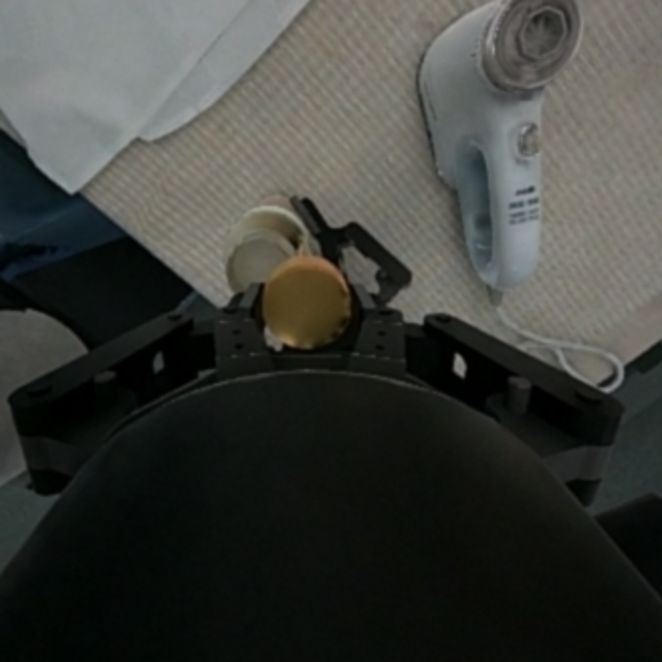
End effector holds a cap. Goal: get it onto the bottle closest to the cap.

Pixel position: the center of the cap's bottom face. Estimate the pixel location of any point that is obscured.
(306, 295)
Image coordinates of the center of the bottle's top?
(259, 273)
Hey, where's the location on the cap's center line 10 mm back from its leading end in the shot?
(306, 302)
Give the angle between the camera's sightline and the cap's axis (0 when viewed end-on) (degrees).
18 degrees
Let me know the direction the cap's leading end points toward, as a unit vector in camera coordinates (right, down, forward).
[0.02, -0.31, 0.95]
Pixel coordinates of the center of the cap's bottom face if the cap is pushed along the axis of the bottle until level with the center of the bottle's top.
(305, 291)
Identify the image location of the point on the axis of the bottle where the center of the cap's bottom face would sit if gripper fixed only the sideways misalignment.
(258, 277)
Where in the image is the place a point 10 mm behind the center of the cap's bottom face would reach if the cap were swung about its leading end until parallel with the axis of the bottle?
(306, 302)
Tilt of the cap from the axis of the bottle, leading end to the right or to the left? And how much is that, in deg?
0 degrees
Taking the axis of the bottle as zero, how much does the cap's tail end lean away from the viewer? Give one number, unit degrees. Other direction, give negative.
-1
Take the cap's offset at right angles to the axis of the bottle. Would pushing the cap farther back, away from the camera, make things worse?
Yes
